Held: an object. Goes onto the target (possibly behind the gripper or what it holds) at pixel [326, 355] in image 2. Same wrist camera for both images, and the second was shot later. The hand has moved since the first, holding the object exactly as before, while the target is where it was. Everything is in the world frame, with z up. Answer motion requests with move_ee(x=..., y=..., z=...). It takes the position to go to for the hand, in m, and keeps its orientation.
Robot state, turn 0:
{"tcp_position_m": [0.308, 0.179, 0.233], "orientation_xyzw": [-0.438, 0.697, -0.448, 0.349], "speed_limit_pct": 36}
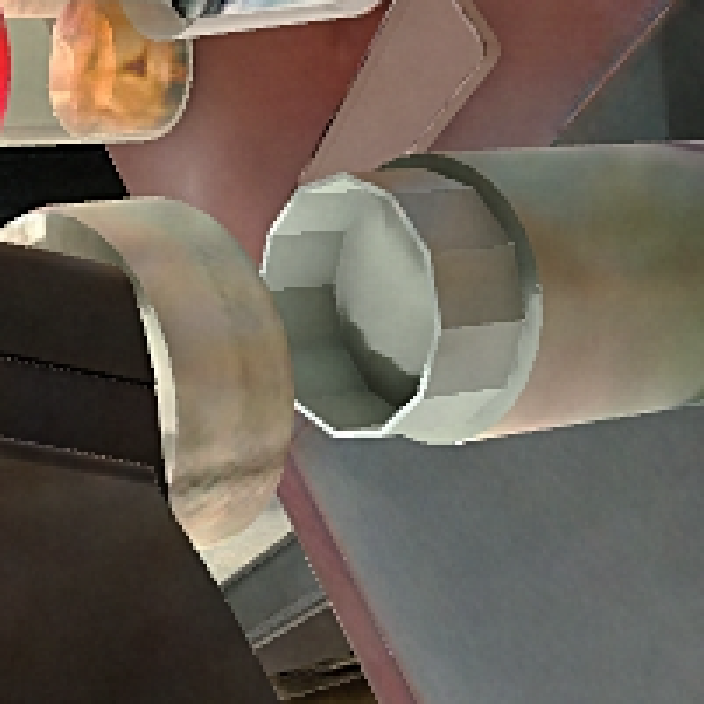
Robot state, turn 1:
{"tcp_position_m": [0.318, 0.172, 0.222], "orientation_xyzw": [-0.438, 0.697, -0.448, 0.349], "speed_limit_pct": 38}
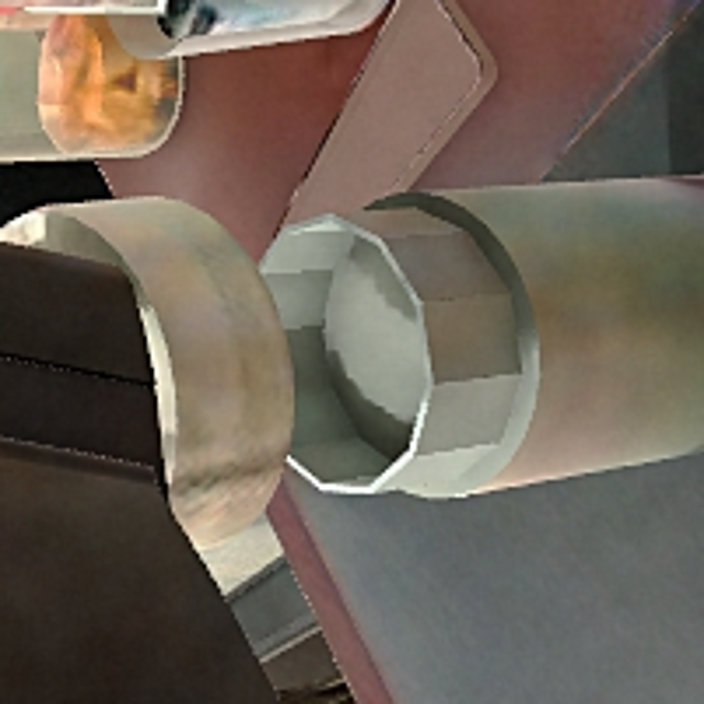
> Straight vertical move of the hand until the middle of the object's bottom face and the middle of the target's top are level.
move_ee(x=0.318, y=0.172, z=0.178)
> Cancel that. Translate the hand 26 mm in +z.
move_ee(x=0.318, y=0.172, z=0.248)
